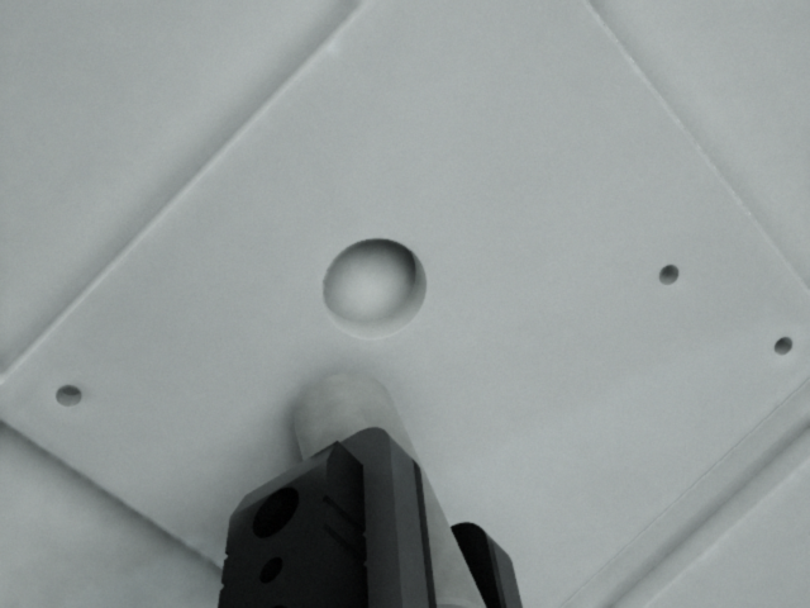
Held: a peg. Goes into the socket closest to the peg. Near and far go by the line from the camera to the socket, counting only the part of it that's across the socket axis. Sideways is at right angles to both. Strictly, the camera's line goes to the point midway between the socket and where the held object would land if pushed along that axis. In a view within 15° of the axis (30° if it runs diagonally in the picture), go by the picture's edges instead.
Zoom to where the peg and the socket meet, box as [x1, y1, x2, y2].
[120, 128, 600, 608]
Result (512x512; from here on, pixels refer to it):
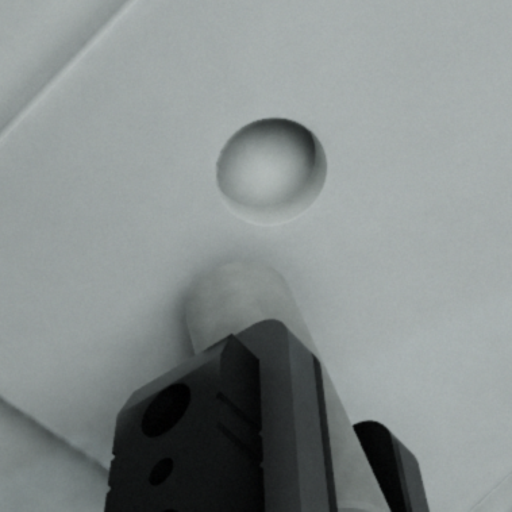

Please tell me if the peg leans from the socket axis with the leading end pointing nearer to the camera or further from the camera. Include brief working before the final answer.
If it were straight, the peg would be seen about 29° from end-on
It's seen about 35° from end-on
Its back end leans 35 - 29 = 6° further from the camera, so its leading end points nearer to the camera
So: nearer

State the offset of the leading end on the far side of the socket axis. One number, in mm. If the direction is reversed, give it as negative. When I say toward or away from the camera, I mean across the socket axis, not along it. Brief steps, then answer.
Leading end at [239, 306], socket at [271, 172]
Gap along the axis ≈ 8.9 mm
Pushed straight in, it lands at [230, 280]
Its miss has a component of 81.1 px further from the camera
Scale that way ≈ 5.82 px/mm
Offset = 81.1 / 5.82 = 13.9 mm
So: 13.9

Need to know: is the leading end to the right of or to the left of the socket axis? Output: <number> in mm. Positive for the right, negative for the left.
-12.7
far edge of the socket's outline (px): [291, 219]
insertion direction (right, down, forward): [-0.22, -0.35, 0.91]
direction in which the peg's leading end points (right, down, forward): [-0.25, -0.43, 0.87]
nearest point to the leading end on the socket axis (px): [283, 193]
